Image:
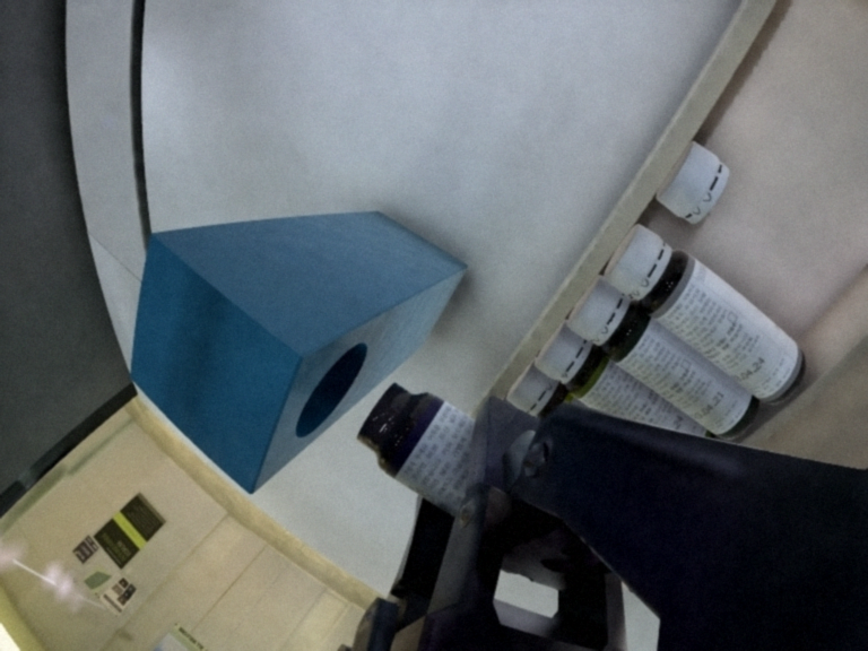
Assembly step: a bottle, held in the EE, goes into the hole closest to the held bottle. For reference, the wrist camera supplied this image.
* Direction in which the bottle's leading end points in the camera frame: [-0.84, -0.53, 0.11]
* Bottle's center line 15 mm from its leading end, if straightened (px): (423, 444)
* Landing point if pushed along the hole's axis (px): (345, 389)
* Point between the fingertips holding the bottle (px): (482, 467)
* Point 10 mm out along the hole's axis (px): (365, 415)
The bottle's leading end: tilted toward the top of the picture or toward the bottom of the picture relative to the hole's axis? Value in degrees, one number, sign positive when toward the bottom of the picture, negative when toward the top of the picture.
1.4
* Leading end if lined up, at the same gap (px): (366, 415)
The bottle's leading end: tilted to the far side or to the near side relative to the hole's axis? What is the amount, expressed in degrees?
0.9° to the near side
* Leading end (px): (376, 411)
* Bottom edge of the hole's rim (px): (299, 437)
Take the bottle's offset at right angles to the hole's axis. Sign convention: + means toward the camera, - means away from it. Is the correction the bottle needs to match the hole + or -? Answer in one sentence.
The correction is +.
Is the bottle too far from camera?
Yes
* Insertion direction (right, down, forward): [-0.83, -0.54, 0.14]
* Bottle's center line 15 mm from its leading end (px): (424, 443)
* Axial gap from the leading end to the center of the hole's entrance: 10 mm
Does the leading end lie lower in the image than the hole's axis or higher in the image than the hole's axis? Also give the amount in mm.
2 mm higher
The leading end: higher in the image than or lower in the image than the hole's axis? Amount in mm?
2 mm higher
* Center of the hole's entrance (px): (332, 391)
